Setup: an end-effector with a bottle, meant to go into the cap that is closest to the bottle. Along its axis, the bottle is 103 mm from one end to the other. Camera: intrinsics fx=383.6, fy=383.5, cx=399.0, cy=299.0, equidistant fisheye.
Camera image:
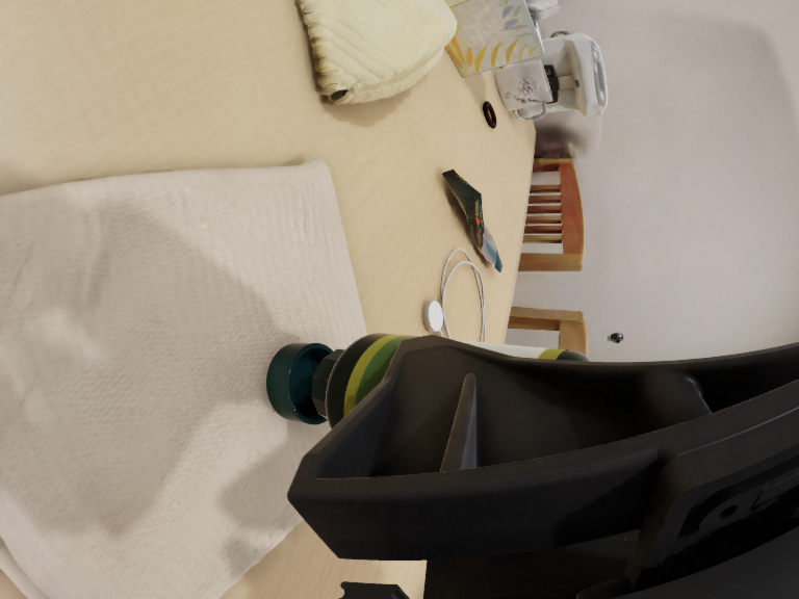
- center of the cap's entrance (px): (318, 384)
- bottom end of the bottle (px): (341, 385)
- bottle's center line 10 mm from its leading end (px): (356, 389)
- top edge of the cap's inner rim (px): (321, 347)
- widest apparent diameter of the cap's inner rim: 73 px
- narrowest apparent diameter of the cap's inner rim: 51 px
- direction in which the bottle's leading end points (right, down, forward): [-0.76, -0.02, 0.65]
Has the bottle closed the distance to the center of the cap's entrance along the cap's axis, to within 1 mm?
no
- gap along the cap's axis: 0.016 m
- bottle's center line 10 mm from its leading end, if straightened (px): (359, 387)
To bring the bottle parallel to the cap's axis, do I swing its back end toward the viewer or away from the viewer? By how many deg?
away, 8 degrees
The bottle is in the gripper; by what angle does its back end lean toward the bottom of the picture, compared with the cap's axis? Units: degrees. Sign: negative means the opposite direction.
7
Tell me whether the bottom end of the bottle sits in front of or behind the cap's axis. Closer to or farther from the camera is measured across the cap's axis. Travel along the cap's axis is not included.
in front
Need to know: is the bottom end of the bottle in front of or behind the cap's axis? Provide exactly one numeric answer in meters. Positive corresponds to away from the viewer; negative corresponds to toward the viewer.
-0.002
